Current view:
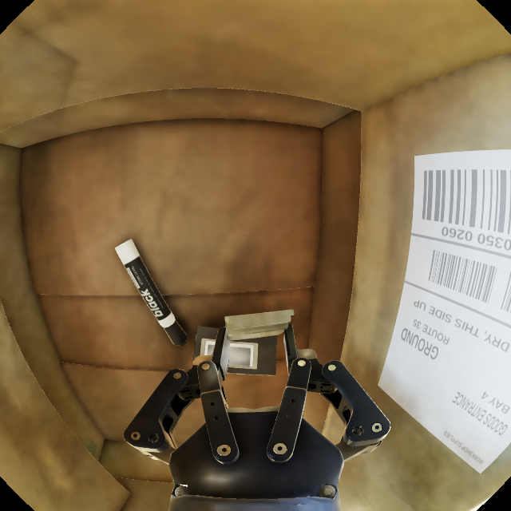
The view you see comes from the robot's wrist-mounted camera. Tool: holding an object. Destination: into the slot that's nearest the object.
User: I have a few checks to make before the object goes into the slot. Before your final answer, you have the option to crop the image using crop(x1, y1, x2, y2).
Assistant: crop(180, 260, 340, 420)
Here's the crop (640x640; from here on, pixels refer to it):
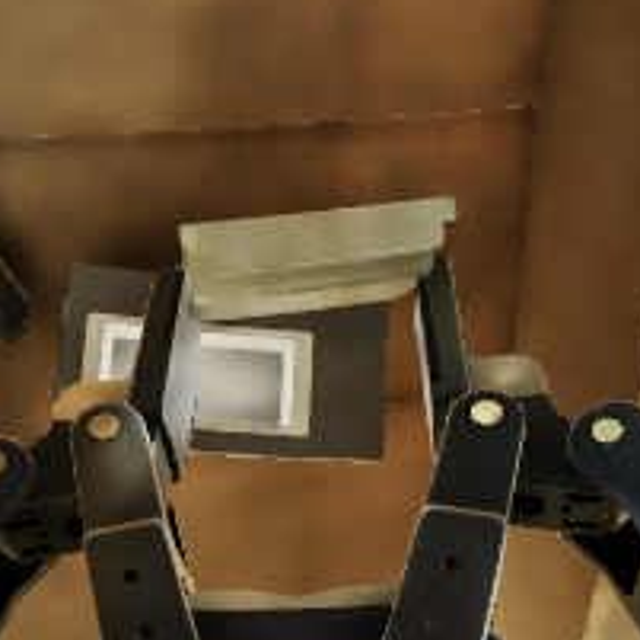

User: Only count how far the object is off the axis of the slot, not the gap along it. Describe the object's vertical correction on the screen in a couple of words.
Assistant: Move it down

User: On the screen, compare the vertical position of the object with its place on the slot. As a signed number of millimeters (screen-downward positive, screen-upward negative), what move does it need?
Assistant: +19.7 mm

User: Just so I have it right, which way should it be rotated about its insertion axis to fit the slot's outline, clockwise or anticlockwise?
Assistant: Clockwise

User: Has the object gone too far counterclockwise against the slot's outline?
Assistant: Yes

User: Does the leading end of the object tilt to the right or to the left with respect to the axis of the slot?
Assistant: Left

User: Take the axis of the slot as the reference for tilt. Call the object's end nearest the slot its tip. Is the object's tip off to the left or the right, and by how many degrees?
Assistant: The left, 3.1°

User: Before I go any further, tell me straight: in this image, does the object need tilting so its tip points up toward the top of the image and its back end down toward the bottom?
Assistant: No

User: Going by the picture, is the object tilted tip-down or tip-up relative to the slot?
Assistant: tip-up
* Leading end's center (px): [290, 263]
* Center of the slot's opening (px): [196, 375]
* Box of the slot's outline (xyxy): [96, 322, 294, 426]
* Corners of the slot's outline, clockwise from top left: [105, 322], [294, 339], [290, 426], [96, 409]
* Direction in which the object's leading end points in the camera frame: [-0.17, 0.26, 0.95]

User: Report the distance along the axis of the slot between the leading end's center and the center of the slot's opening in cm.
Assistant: Can't tell exactly from nearly end-on: probably 1.60 to 3.90 cm. A look from the side would settle it.
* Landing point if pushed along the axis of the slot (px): [274, 296]
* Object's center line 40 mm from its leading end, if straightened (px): [317, 208]
